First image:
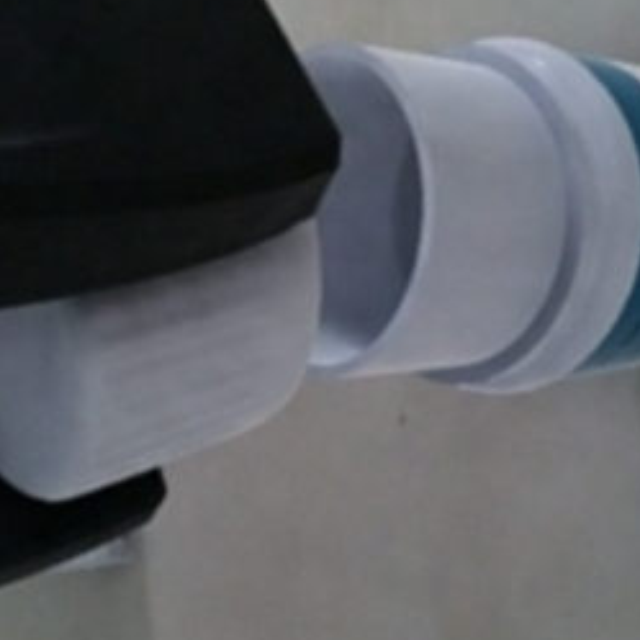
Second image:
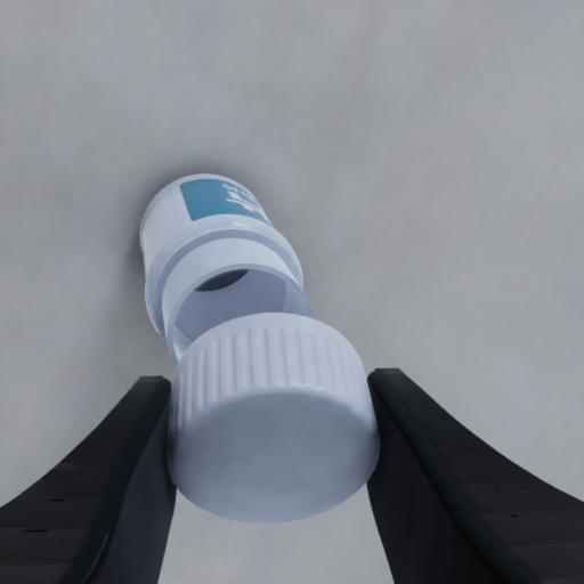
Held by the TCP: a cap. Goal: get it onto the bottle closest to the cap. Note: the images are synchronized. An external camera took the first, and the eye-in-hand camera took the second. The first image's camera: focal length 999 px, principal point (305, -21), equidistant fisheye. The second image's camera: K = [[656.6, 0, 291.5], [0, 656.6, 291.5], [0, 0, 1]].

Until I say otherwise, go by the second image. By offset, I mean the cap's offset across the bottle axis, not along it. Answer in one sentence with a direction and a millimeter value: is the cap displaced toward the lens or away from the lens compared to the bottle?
It is displaced 3.5 mm away from the lens.

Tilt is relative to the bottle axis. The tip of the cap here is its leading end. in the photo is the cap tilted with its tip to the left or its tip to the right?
right

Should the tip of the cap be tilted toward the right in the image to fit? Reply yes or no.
no

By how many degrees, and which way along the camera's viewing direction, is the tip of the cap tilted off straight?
11° toward the camera

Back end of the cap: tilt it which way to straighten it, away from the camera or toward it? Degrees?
Toward the camera, 11°

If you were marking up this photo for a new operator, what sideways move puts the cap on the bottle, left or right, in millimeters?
Left, 1.0 mm
